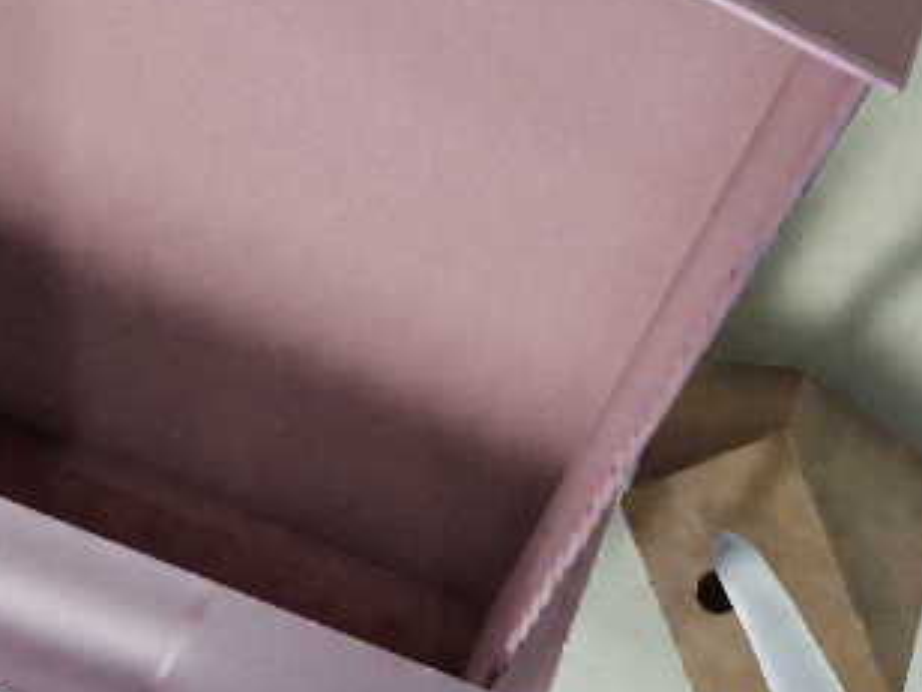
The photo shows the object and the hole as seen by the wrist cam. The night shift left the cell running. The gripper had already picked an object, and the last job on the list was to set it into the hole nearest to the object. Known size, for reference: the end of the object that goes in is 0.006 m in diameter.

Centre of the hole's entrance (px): [717, 591]
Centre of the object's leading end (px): [724, 541]
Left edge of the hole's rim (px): [694, 591]
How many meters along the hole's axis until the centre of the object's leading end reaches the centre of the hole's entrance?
Hard to tell when looking along the axis: about 0.0000 to 0.0160 m. A look from the side would settle it.
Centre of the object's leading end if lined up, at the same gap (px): [717, 590]
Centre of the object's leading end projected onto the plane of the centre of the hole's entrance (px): [724, 542]
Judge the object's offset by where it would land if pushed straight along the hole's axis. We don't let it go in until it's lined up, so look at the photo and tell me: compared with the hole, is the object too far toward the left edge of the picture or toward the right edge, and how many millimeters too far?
Toward the right edge, 1.1 mm
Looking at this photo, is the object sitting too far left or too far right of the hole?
It's sitting too far right.
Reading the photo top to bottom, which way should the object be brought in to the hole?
Toward the bottom
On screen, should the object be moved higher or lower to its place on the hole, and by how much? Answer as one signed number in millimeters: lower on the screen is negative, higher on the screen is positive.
-7.2 mm
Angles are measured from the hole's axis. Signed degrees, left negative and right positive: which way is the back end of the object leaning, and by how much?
+7°
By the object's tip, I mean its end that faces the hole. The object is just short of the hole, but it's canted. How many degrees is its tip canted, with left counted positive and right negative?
+7°
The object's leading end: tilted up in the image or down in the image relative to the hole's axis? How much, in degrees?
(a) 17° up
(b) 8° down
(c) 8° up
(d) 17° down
a
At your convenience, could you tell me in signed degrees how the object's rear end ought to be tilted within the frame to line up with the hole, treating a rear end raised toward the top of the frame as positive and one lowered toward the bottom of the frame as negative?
+17°
